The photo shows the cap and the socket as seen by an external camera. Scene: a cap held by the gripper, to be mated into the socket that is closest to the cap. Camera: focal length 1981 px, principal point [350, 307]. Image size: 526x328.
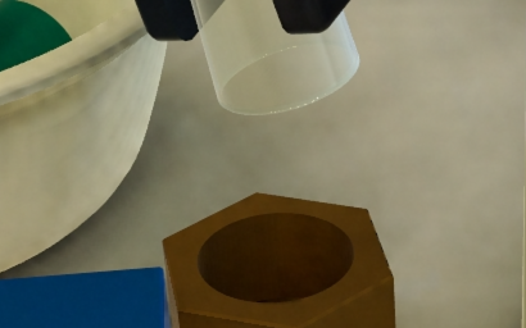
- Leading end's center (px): [288, 78]
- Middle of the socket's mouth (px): [275, 256]
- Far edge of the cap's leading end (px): [286, 48]
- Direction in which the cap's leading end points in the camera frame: [0.25, 0.82, 0.51]
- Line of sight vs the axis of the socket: 55°
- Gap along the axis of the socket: 34.6 mm
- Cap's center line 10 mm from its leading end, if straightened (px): [284, 25]
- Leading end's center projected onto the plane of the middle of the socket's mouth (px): [300, 249]

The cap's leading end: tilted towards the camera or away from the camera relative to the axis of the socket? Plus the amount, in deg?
5° towards

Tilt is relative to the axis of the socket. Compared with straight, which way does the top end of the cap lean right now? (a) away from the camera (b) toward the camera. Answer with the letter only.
a

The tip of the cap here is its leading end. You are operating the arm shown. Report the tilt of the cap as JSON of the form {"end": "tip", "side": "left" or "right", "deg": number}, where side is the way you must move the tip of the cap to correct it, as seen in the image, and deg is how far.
{"end": "tip", "side": "left", "deg": 12}

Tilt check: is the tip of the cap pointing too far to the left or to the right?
right

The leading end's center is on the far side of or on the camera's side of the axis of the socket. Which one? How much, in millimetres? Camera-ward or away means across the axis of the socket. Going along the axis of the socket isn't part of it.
1.5 mm to the far side

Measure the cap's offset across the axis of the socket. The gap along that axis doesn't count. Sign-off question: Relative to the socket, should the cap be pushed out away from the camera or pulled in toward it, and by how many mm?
In toward the camera, 1.5 mm

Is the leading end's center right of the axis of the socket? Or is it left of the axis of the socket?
Right

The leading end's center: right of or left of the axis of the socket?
Right
